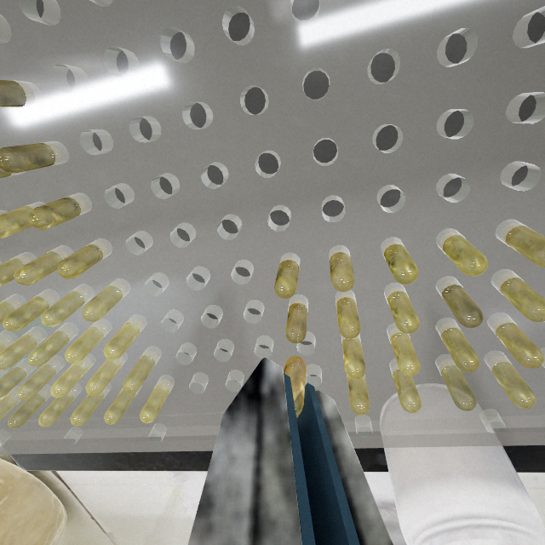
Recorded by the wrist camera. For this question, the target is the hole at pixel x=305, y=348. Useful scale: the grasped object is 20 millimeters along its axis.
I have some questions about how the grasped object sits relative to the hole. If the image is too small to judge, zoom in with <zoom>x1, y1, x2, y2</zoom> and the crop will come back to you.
<zoom>210, 260, 380, 430</zoom>
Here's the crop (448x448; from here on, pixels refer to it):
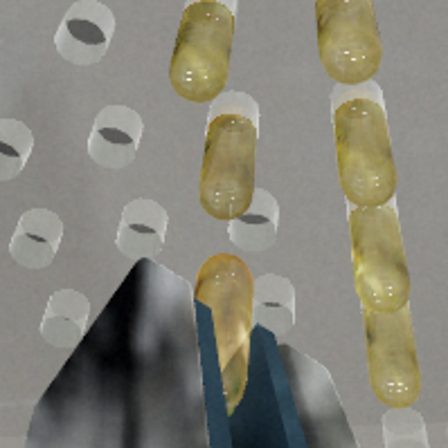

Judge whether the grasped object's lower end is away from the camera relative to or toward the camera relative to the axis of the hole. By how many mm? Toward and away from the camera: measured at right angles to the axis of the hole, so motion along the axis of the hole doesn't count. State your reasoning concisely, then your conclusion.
Leading end at (226, 263), hole at (252, 232)
Gap along the axis ≈ 17.2 mm
Pushed straight in, it lands at (235, 168)
Its miss has a component of 62.2 px toward the camera
Scale that way ≈ 6.22 px/mm
Offset = 62.2 / 6.22 = 10.0 mm
Answer: toward, 10.0 mm

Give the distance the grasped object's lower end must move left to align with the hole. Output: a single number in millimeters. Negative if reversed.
-2.8

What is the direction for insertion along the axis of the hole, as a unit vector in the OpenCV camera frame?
[0.13, -0.45, 0.88]
